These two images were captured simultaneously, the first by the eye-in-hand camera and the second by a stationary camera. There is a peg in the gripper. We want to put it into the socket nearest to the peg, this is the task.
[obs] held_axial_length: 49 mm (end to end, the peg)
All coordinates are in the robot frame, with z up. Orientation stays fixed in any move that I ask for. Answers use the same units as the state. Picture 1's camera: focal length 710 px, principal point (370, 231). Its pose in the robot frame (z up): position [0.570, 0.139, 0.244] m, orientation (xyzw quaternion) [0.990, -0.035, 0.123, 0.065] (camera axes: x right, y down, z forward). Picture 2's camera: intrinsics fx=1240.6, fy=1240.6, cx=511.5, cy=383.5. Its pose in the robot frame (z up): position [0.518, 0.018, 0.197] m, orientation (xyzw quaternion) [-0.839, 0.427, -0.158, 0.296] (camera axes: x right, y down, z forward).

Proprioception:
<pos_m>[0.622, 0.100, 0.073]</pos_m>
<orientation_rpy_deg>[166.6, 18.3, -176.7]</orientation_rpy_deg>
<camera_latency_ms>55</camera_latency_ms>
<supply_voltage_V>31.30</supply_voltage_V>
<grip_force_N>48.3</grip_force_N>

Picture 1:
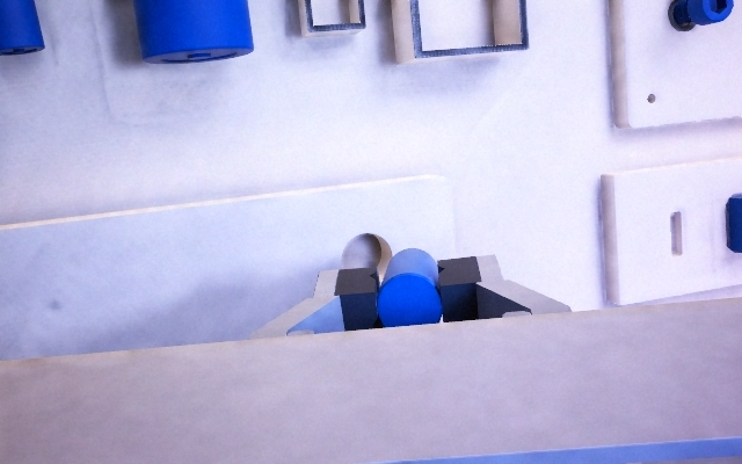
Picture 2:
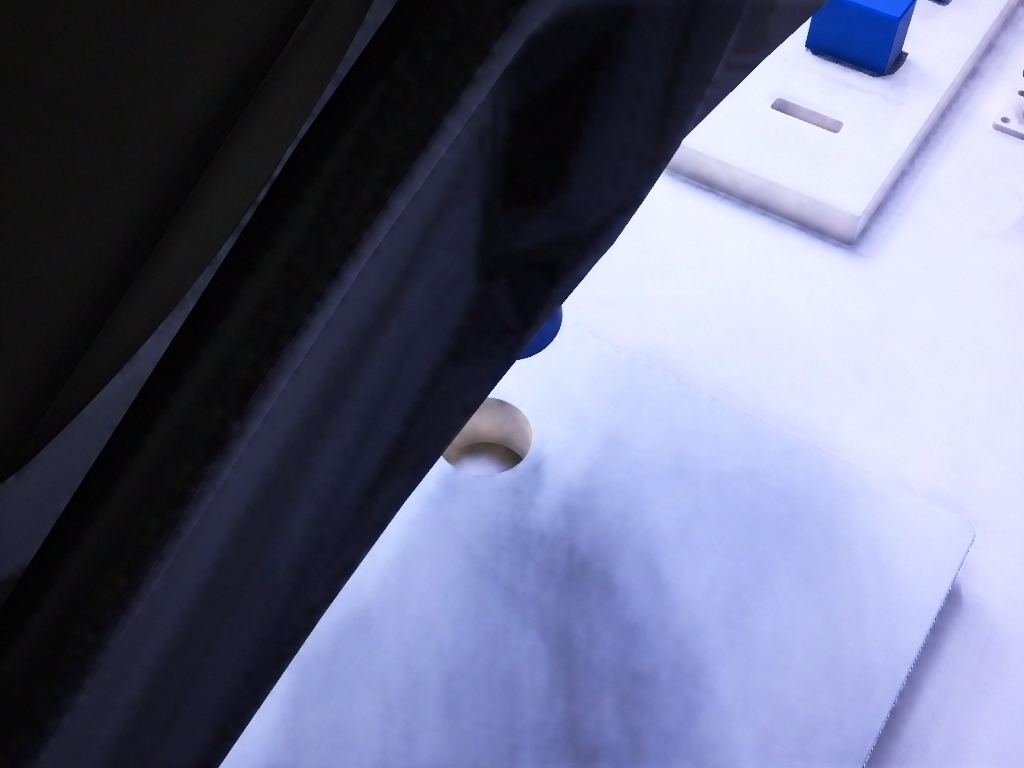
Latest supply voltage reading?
31.30 V
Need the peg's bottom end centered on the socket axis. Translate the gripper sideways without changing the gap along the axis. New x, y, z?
[0.614, 0.101, 0.073]
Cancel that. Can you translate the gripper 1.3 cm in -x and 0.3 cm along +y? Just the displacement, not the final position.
[-0.013, 0.003, 0.000]
